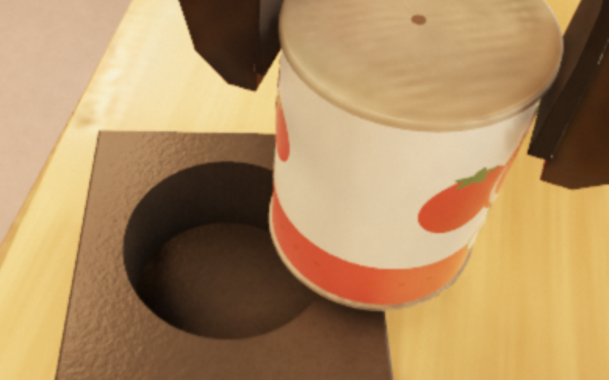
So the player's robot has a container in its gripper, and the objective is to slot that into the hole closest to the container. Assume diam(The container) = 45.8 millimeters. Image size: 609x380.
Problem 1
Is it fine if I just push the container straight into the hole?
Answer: No. Shift the container 31.2 mm left and 10.5 mm toward the camera. Then push it straight in.
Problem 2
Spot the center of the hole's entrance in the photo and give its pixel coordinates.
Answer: (226, 242)
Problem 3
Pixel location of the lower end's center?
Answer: (368, 222)
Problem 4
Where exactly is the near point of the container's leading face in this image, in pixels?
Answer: (361, 310)
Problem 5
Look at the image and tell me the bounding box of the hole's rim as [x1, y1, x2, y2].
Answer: [123, 161, 331, 339]
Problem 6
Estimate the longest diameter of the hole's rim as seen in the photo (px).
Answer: 208
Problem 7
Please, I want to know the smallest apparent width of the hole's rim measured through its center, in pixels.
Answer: 177
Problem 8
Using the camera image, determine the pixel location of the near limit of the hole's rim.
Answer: (205, 337)
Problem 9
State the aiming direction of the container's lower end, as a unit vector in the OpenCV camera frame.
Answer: [0.04, 0.62, 0.78]
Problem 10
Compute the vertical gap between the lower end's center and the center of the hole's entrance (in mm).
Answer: 2.1
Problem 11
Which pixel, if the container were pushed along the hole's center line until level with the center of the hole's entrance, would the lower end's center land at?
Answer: (367, 227)
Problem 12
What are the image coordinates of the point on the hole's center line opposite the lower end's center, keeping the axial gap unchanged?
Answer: (226, 237)
